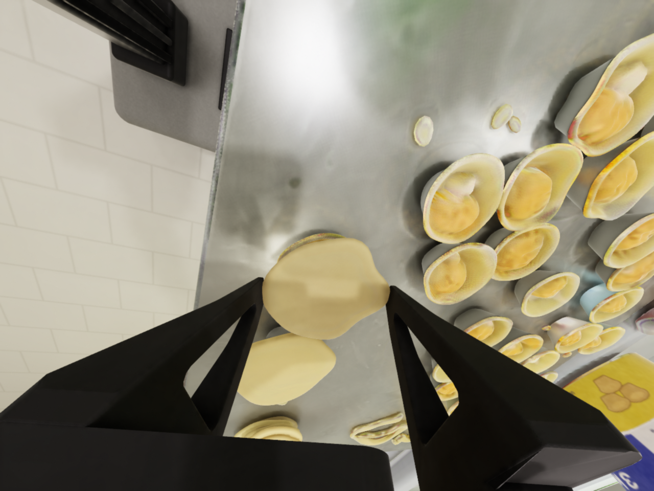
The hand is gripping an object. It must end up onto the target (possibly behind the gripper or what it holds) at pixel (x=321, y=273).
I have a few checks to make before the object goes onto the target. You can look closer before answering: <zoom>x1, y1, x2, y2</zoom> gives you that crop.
<zoom>240, 190, 410, 360</zoom>
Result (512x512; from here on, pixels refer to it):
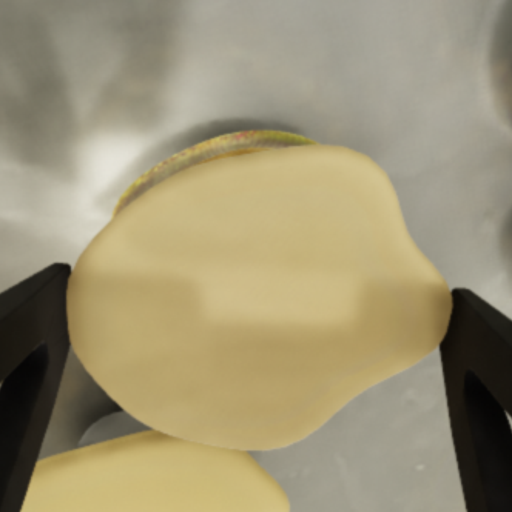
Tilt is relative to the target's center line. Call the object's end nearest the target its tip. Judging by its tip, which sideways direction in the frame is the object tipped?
Right
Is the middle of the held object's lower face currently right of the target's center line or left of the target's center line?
right
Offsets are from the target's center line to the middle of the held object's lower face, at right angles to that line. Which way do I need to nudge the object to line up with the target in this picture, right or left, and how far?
Left, 2.4 mm
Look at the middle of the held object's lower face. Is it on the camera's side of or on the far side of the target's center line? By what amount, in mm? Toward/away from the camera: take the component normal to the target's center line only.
far side, 2.7 mm
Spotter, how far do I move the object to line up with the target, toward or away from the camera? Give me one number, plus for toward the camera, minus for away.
+2.7 mm
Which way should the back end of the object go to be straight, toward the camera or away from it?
Away from the camera, by 2.7°.
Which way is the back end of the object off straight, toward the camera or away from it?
Toward the camera, by 2.7°.
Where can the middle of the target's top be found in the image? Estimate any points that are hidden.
(246, 250)
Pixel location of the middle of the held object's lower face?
(268, 287)
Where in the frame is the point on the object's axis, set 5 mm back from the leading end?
(267, 305)
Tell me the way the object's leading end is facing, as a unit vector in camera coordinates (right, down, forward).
[0.03, -0.48, 0.87]
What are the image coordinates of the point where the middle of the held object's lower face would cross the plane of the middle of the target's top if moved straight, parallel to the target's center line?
(260, 257)
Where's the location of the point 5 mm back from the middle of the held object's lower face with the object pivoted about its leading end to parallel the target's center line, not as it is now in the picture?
(273, 305)
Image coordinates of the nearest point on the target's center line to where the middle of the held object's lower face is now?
(253, 280)
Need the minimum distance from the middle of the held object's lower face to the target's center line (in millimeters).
3.6 mm
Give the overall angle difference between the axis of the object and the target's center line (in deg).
11.5°
